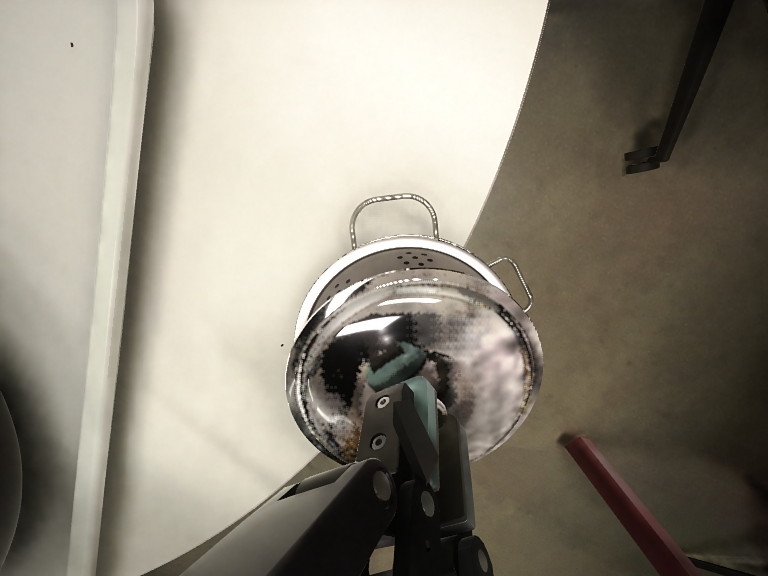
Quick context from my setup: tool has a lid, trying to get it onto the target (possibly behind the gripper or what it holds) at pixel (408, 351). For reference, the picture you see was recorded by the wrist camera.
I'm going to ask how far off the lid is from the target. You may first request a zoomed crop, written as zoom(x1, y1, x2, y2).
zoom(180, 126, 630, 576)
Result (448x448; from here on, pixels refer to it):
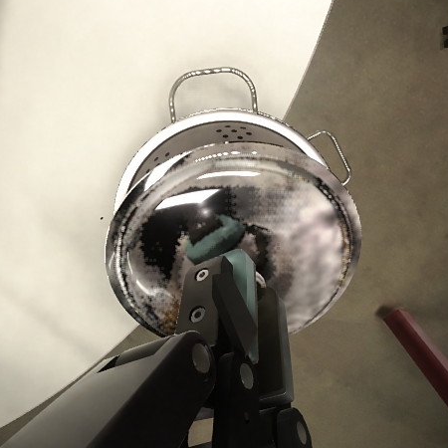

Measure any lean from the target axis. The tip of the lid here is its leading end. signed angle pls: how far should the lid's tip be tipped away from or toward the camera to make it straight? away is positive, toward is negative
+13°

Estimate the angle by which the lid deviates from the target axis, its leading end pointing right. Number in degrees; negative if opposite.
-3

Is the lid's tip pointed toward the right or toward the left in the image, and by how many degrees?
Toward the left, 3°

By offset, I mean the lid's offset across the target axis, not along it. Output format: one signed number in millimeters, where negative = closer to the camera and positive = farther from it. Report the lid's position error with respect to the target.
4.6

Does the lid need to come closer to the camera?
Yes.
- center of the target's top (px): x=227, y=224
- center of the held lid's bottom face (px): x=234, y=258
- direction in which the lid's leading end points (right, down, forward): [-0.06, -0.42, 0.91]
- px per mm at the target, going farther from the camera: 2.2
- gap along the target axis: 23.6 mm
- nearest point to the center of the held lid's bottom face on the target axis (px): x=229, y=247
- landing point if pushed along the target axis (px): x=231, y=234
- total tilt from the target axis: 14°
